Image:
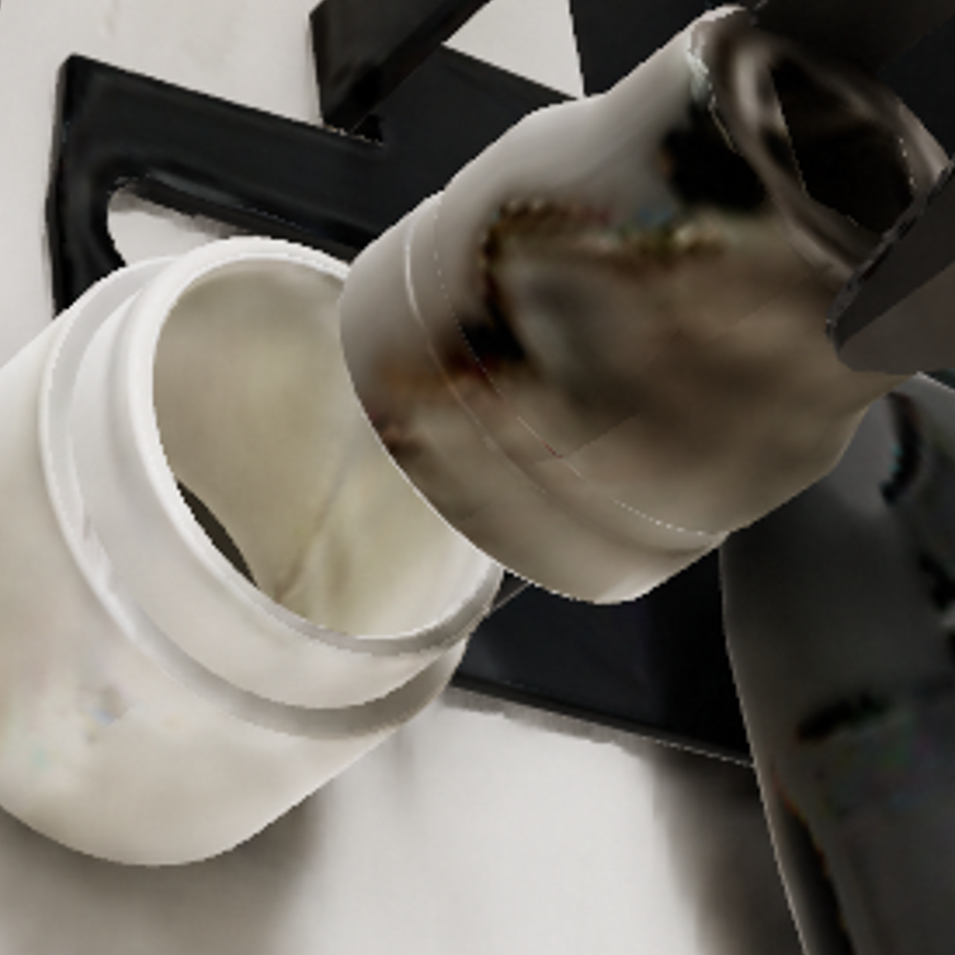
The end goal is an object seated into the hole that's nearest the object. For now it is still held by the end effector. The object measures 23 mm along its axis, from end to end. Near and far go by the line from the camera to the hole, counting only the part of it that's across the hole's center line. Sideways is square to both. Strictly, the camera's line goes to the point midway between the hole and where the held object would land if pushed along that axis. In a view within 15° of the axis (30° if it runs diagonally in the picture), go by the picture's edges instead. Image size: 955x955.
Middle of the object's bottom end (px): [503, 423]
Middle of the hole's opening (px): [329, 443]
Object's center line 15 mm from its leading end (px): [715, 252]
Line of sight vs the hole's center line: 49°
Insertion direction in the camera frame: [-0.61, 0.59, 0.53]
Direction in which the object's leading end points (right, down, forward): [-0.64, 0.59, 0.50]
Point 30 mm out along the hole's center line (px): [720, 104]
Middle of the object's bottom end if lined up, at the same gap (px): [458, 331]
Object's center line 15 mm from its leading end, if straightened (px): [708, 253]
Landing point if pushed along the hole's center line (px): [370, 533]
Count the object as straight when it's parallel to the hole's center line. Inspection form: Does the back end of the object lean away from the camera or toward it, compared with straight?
The back end leans 2° away from the camera.
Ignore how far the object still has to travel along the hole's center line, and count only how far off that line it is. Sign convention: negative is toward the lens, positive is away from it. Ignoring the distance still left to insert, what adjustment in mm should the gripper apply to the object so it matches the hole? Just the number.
1.9
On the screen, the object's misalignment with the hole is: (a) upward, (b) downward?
(b) downward
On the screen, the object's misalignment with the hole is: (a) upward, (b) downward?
(b) downward
